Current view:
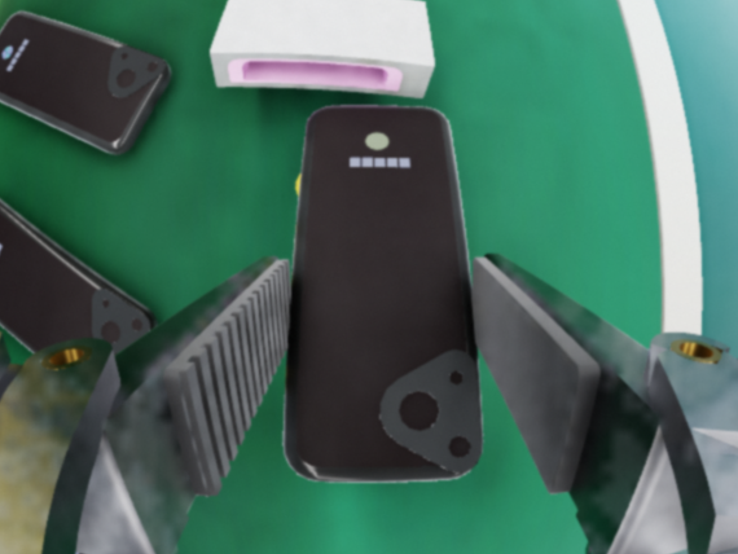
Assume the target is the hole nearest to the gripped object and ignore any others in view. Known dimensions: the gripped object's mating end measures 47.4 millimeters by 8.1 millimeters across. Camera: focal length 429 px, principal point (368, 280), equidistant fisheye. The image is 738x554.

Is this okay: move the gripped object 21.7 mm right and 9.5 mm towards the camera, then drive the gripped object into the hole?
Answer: No. That move goes the wrong way. Tilt the gripped object's rear end 4.9° away from the camera, pivoting on its leading end. Turn it 7.1° clockwise, as seen from its rear end. Shift the gripped object 21.7 mm left and 9.5 mm towards the camera. Then push it straight in.
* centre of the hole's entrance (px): (314, 72)
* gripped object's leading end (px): (377, 110)
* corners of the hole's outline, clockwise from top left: (241, 60), (389, 68), (385, 88), (243, 80)
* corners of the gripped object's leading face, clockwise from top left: (318, 103), (436, 104), (433, 119), (320, 118)
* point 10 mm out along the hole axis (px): (312, 93)
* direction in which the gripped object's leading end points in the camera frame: [-0.01, -0.92, 0.40]
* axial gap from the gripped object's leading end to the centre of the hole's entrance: 8.2 mm
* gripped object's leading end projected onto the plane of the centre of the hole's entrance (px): (377, 93)
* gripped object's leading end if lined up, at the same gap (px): (312, 89)
